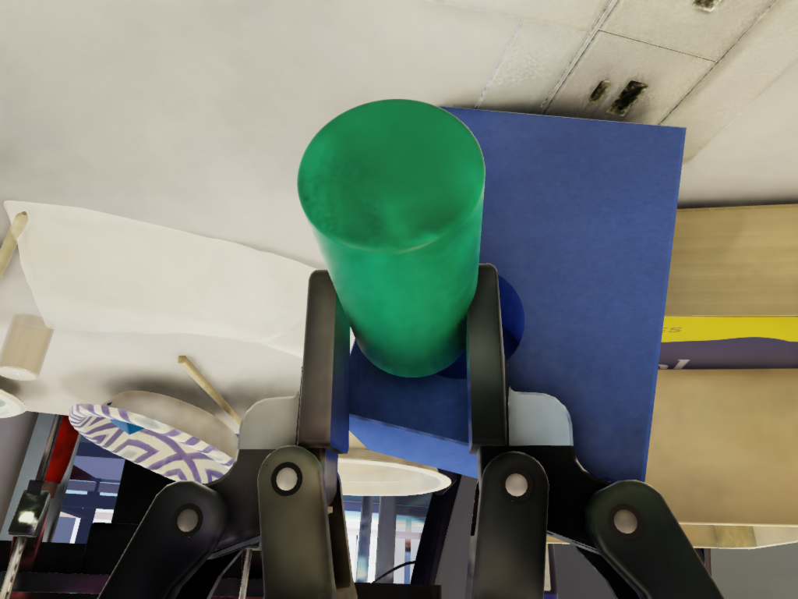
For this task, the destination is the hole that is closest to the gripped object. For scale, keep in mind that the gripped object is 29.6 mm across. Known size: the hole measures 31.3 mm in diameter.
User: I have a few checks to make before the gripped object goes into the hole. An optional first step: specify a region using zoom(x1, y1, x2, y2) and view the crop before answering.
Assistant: zoom(270, 80, 630, 440)
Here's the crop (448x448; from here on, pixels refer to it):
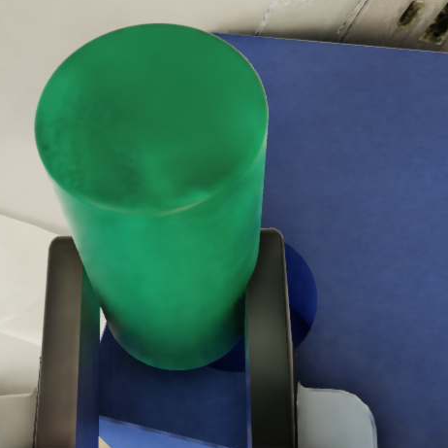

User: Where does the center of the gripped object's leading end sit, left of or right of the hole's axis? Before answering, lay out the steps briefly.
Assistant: Leading end at (179, 299), hole at (238, 298)
Gap along the axis ≈ 6.0 mm
Pushed straight in, it lands at (183, 311)
Its miss has a component of 56.5 px left
Scale that way ≈ 4.93 px/mm
Offset = 56.5 / 4.93 = 11.5 mm
=> left

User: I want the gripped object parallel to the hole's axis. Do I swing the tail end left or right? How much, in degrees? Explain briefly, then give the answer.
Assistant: Leading end at (179, 299)
50 mm back along its center line: (154, 153)
If it were straight, that would be at (121, 150)
The difference has a component of 31.1 px right
At about 7.32 px/mm, that's 31.1 / 7.32 = 4.2 mm
Its tail end leans asin(4.2 / 50) = 5° that way, so its leading end points left
=> left, 5°

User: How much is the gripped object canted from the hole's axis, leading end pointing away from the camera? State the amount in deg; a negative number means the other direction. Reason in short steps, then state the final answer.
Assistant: Leading end at (179, 299)
50 mm back along its center line: (154, 153)
If it were straight, that would be at (121, 150)
The difference has a component of 11.7 px towards the camera
At about 5.89 px/mm, that's 11.7 / 5.89 = 2.0 mm
Its tail end leans asin(2.0 / 50) = 2° that way, so its leading end points away from the camera
=> +2

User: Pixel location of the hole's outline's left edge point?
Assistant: (164, 320)

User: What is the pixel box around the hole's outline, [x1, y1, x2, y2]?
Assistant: [162, 230, 317, 372]

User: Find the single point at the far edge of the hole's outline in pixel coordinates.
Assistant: (218, 234)

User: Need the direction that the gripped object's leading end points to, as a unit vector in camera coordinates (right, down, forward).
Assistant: [0.09, 0.43, 0.90]

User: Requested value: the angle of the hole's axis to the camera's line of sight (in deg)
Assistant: 25°

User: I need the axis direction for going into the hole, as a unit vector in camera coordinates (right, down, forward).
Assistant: [0.18, 0.44, 0.88]

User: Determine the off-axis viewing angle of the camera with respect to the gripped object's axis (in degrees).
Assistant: 24°

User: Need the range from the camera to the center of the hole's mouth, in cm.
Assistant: 15.1 cm

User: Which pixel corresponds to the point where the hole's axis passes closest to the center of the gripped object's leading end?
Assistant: (235, 285)

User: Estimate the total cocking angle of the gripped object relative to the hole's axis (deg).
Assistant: 5°
